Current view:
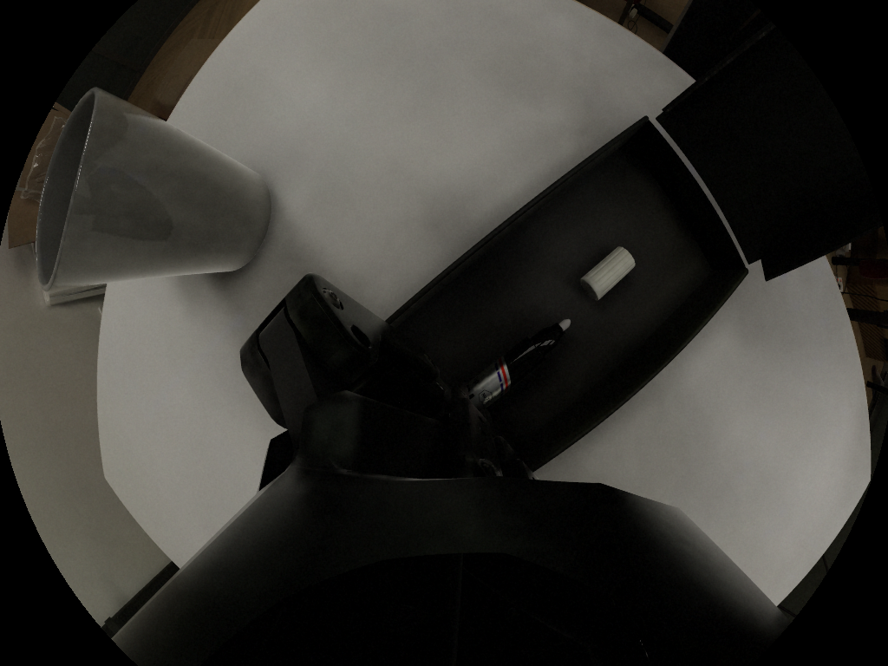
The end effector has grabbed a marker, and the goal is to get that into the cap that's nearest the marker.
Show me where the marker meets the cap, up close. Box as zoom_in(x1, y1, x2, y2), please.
zoom_in(520, 270, 660, 410)
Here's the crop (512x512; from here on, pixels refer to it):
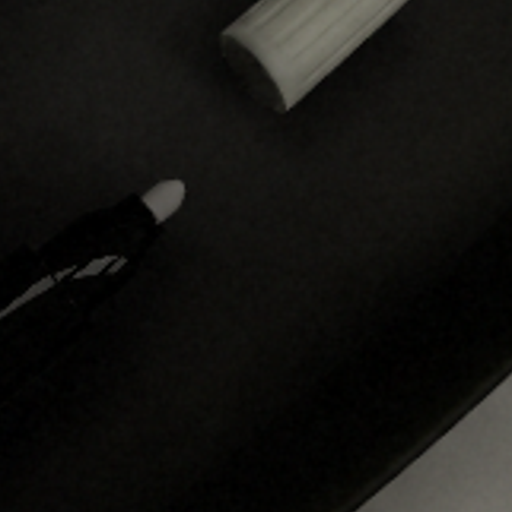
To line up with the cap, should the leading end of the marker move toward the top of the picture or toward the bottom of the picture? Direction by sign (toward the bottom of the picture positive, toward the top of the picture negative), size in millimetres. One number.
-5.0
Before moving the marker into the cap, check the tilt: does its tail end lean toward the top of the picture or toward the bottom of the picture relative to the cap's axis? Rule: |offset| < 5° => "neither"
neither
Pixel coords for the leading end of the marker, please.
(183,182)
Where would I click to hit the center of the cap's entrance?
(250,74)
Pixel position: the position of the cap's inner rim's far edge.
(242,82)
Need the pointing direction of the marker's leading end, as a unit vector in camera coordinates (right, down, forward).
[0.75, -0.63, -0.18]
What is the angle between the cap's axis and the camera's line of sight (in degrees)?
74°
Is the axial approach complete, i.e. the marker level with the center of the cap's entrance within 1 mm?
No
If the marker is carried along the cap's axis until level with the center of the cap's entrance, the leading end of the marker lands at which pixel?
(277,101)
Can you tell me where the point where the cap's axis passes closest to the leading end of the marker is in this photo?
(157,154)
